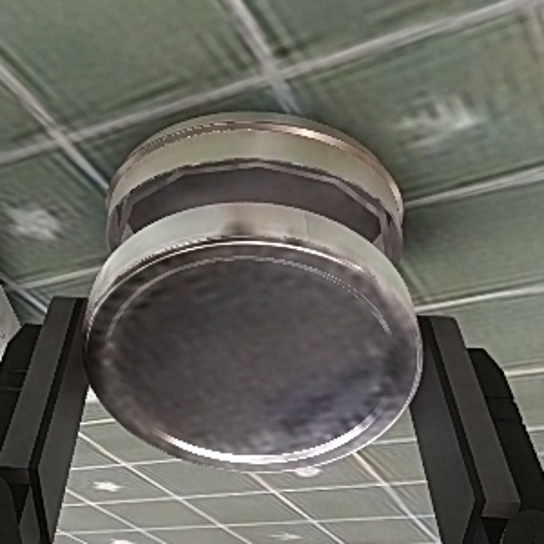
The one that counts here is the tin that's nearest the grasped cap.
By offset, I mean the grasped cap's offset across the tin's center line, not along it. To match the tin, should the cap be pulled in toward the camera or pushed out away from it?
Pulled in
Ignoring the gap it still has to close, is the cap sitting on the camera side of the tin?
No
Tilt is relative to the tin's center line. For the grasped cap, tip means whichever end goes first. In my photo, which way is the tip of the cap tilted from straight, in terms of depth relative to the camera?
Away from the camera
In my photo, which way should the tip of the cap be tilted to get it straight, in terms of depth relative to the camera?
Toward the camera
